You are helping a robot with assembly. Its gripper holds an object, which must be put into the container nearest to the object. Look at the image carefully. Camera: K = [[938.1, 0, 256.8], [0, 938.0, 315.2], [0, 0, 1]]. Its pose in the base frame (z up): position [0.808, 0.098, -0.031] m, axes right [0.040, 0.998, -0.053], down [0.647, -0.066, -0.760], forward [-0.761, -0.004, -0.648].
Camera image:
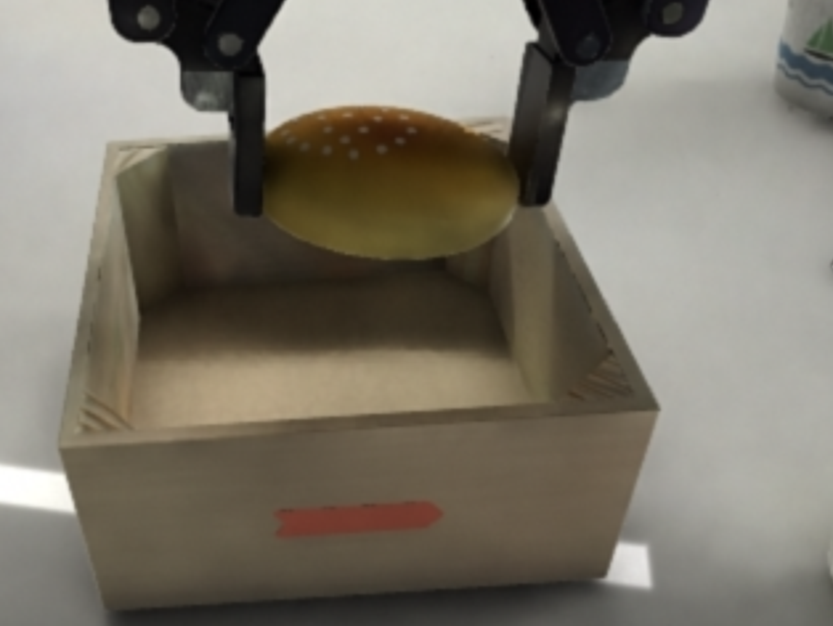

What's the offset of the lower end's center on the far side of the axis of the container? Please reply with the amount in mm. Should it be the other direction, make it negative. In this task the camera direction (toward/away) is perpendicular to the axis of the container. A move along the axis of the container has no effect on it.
5.4
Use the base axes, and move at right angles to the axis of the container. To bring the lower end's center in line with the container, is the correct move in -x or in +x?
+x
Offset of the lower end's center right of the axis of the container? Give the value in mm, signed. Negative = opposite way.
14.1
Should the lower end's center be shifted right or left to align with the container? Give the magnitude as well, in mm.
Left, 14.1 mm
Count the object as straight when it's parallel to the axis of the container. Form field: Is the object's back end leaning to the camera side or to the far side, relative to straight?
The back end leans 6° to the far side.
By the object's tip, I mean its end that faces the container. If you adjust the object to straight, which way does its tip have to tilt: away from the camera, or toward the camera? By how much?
Away from the camera, 6 degrees
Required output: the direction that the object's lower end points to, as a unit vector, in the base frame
[0.09, -0.08, -0.99]
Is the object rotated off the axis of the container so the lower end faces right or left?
Left
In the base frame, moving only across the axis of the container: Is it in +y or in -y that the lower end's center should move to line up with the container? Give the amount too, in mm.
-y, 14.7 mm
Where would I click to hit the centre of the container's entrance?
[327, 249]
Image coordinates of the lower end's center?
[381, 195]
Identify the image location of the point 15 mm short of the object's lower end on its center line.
[387, 142]
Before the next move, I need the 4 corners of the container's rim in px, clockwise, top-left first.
[117, 147], [500, 121], [634, 398], [75, 434]
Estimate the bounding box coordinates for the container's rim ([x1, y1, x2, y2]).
[75, 121, 634, 434]
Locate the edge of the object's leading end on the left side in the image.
[253, 186]
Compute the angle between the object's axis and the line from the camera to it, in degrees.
63 degrees
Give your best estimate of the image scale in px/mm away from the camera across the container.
2.2
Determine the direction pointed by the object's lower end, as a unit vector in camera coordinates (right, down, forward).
[-0.03, 0.82, 0.58]
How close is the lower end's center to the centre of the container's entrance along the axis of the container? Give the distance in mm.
14.0 mm
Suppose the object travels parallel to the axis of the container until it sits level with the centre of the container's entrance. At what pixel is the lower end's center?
[379, 238]
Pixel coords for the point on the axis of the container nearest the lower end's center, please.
[327, 206]
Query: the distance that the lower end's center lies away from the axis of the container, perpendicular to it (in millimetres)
15.1 mm
